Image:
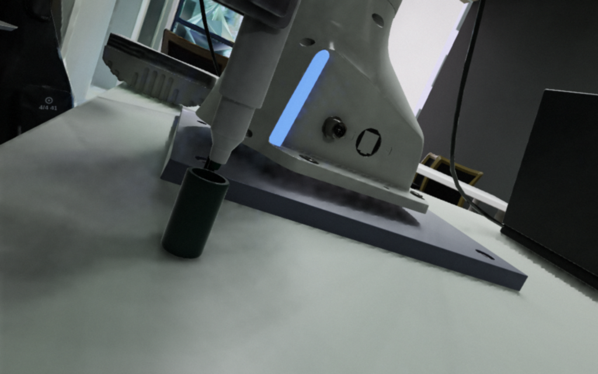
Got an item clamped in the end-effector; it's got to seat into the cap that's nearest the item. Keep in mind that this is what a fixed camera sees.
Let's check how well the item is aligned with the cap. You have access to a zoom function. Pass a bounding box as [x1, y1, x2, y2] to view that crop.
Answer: [160, 90, 270, 200]
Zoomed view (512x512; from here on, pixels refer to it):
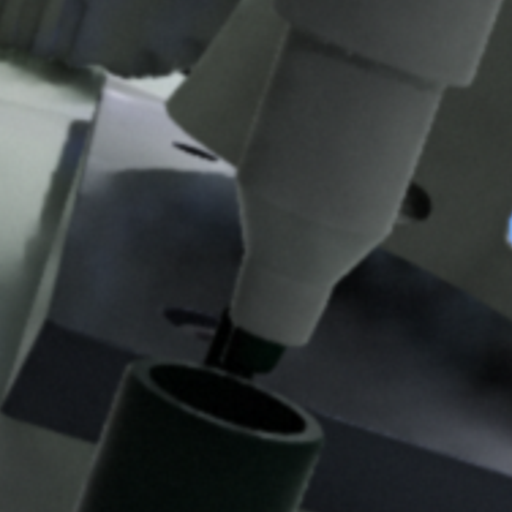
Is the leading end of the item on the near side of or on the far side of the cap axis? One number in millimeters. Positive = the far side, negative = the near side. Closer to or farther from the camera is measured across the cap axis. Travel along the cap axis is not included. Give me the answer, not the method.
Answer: 4.0
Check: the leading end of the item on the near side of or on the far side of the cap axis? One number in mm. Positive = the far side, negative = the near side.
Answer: 4.0
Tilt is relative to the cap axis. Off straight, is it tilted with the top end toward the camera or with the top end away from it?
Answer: Top toward
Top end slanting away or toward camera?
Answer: toward
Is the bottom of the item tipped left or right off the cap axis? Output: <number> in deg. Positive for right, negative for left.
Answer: 0.9
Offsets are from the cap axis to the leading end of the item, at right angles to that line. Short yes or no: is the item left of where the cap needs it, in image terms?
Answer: No
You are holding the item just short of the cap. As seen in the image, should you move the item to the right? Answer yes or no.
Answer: No
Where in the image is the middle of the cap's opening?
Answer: (228, 400)
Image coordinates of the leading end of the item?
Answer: (252, 370)
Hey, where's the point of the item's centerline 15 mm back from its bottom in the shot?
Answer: (310, 212)
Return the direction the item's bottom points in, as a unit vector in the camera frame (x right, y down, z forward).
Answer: [-0.38, 0.88, 0.27]
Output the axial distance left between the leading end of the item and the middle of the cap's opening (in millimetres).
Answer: 2.2
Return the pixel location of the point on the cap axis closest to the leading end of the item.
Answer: (237, 376)
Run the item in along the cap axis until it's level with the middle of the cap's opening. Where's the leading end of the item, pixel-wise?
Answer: (244, 393)
